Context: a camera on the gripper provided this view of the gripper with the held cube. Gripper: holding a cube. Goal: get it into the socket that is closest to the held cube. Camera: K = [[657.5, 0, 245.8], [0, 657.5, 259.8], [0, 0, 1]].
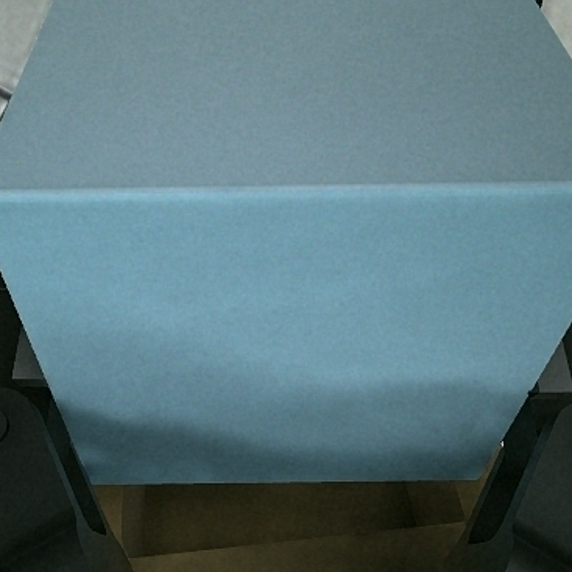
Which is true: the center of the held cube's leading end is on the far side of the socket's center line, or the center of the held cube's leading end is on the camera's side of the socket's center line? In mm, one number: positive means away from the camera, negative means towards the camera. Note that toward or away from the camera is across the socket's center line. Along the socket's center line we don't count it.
-3.5

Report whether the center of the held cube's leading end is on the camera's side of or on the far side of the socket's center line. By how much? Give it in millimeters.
3.5 mm to the camera's side

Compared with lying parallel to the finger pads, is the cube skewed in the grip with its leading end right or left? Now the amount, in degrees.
0.8° right

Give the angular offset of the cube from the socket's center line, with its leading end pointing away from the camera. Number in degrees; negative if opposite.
-1.3

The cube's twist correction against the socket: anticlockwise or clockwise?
The twist correction is anticlockwise.

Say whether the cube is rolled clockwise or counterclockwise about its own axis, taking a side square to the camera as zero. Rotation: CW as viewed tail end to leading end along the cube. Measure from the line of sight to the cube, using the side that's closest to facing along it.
Counterclockwise

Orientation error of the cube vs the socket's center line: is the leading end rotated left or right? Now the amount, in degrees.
0.7° right

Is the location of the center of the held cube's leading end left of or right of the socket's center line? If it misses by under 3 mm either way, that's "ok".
ok

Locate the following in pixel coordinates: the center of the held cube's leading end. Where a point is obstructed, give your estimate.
[278, 329]

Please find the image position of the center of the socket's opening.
[274, 388]

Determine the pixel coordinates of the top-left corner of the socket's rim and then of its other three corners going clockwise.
[128, 285], [386, 264], [467, 523], [120, 559]

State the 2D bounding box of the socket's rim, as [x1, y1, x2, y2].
[120, 264, 467, 559]

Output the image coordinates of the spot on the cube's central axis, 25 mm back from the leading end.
[281, 249]

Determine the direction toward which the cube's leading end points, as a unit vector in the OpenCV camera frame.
[0.02, 0.68, 0.73]

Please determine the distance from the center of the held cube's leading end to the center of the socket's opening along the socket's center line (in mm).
31.0

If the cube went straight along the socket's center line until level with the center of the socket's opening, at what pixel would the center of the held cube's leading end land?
[274, 400]
